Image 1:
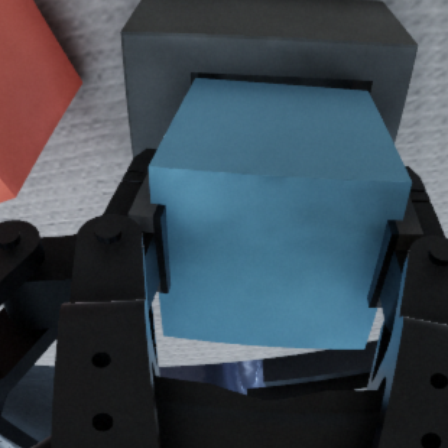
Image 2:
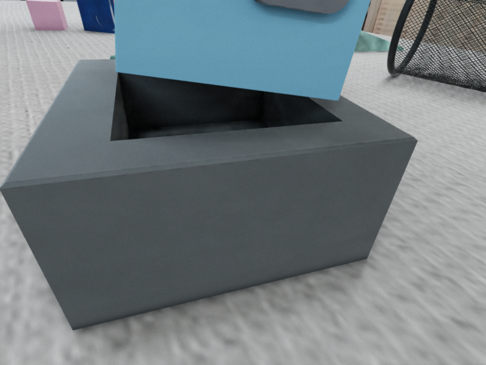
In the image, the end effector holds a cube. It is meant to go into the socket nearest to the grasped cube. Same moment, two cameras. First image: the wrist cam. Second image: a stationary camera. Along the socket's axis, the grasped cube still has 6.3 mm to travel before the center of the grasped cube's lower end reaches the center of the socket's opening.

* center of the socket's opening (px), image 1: (276, 151)
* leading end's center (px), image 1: (276, 161)
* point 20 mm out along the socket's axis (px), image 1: (280, 193)
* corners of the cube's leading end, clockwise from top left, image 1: (194, 77), (368, 89), (344, 231), (195, 220)
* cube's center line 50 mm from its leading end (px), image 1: (271, 274)
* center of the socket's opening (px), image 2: (213, 92)
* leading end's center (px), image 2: (215, 69)
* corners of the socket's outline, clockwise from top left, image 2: (118, 71), (266, 68), (344, 121), (109, 141)
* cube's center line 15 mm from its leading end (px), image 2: (223, 9)
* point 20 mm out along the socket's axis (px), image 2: (213, 14)
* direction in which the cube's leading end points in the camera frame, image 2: [-0.18, 0.88, 0.45]
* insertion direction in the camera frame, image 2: [-0.05, 0.82, 0.56]
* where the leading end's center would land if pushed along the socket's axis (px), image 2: (215, 91)
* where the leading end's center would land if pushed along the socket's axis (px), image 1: (274, 149)
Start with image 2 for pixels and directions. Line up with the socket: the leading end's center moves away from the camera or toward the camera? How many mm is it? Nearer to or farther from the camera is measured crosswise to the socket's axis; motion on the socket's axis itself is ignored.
toward, 0.6 mm
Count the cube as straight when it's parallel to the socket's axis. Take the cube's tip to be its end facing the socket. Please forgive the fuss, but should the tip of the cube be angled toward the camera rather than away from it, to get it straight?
No
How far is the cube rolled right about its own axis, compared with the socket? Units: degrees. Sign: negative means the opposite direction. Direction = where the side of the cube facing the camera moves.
0
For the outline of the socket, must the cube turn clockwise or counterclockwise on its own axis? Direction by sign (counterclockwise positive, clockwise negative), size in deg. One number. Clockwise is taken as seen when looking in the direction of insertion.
0
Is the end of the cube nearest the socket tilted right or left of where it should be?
left
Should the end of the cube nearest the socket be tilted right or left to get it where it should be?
right
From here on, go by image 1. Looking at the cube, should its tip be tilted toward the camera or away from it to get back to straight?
toward
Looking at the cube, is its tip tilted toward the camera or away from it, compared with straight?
away
